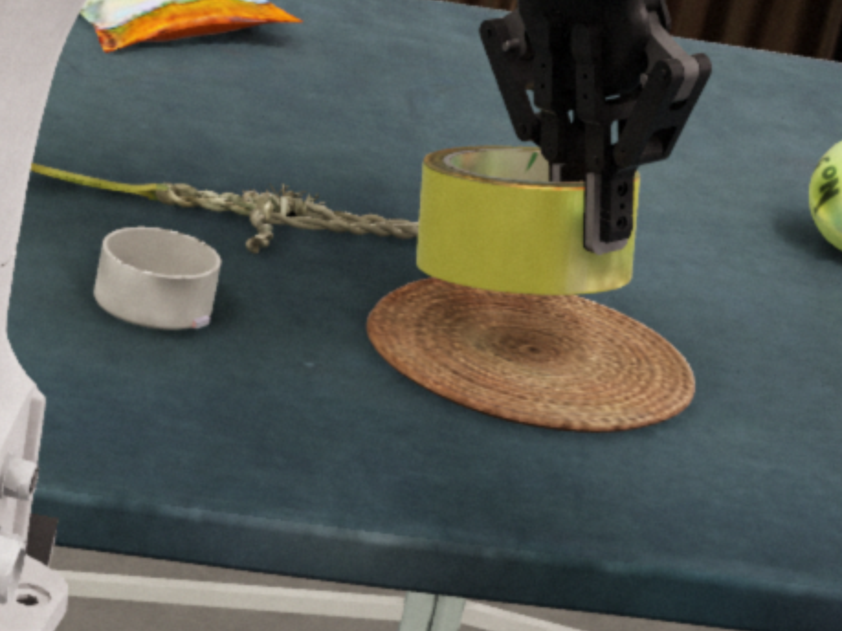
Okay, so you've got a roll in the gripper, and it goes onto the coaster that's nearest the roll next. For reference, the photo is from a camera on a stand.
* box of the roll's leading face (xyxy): [416, 247, 631, 295]
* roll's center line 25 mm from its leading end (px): (527, 218)
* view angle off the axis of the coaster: 66.6°
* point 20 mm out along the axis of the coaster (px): (540, 308)
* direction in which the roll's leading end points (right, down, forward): [-0.06, 0.97, 0.22]
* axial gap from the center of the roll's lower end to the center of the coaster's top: 29.6 mm
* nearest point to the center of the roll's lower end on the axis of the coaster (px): (544, 289)
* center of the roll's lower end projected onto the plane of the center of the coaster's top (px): (510, 327)

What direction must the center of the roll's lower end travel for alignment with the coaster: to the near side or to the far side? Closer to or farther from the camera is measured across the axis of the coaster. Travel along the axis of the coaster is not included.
near side

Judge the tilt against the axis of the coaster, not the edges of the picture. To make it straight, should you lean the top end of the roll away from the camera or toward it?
toward

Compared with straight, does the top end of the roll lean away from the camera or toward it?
away

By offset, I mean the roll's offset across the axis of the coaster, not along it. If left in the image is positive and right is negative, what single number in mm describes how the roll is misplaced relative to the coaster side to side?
+11.4 mm
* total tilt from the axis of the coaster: 13.0°
